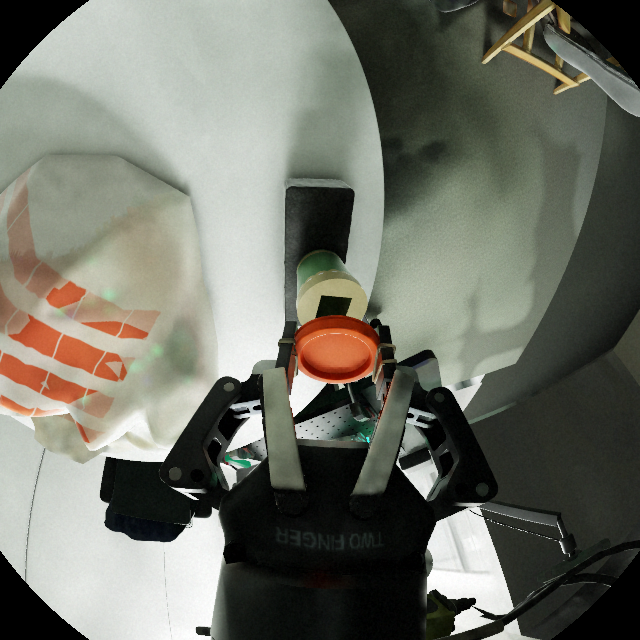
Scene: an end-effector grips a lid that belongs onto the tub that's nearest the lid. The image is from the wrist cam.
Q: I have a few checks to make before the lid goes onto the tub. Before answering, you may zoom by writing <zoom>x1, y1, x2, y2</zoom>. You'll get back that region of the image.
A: <zoom>230, 230, 390, 390</zoom>
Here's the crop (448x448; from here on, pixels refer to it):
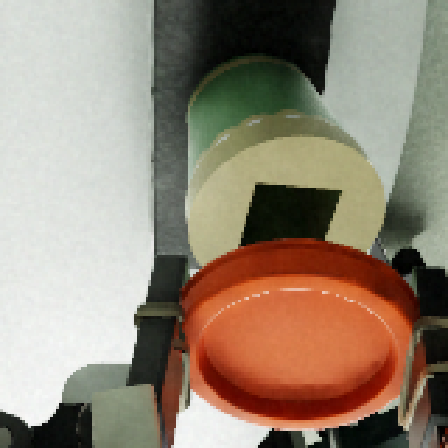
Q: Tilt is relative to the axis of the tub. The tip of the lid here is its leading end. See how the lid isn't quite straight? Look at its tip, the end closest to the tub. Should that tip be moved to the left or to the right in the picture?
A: Left
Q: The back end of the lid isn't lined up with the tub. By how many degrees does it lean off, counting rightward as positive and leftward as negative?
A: -13°
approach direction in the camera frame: [-0.18, -0.65, 0.74]
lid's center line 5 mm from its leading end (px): (297, 352)
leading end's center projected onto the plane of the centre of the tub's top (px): (269, 241)
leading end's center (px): (297, 333)
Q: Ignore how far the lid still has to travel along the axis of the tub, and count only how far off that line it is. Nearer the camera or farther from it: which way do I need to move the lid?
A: Nearer the camera.
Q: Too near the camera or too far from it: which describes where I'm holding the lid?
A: Too far from it.
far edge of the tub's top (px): (310, 290)
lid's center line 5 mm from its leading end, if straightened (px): (302, 351)
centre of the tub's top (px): (289, 222)
